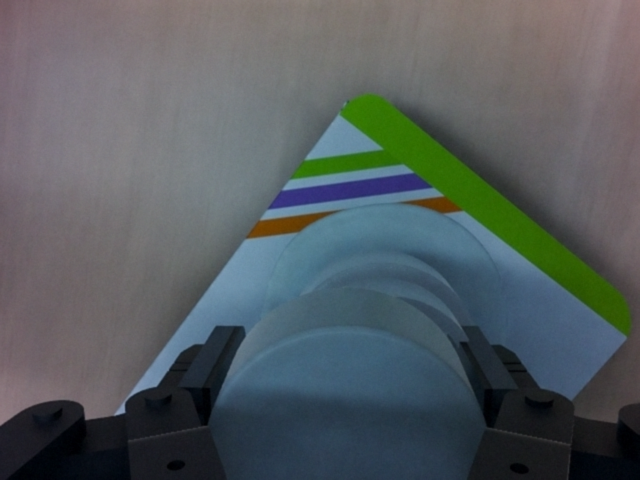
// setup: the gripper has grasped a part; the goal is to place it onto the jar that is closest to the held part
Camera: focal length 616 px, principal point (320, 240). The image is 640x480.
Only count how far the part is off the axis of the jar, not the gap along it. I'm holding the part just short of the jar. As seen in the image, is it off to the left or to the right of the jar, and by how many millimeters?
To the left, 9.5 mm
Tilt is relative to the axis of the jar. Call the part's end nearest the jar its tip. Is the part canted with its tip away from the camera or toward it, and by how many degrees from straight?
Tip toward the camera, 3.8°
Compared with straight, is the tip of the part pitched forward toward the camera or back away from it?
The tip is pitched forward toward the camera.
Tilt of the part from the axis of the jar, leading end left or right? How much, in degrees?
0.8° right
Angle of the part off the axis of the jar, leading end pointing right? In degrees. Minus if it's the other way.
0.8
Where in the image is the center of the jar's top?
(386, 387)
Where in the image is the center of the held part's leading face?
(346, 401)
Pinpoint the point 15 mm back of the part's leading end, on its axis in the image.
(346, 438)
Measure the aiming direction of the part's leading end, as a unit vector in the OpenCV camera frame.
[0.04, -0.23, 0.97]
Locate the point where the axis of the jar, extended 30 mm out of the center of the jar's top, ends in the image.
(398, 452)
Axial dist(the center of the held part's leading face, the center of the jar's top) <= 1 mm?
No
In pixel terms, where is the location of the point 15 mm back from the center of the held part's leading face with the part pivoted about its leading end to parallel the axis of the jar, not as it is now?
(346, 434)
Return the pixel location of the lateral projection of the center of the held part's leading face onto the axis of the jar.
(389, 401)
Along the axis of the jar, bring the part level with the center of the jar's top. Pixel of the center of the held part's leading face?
(345, 388)
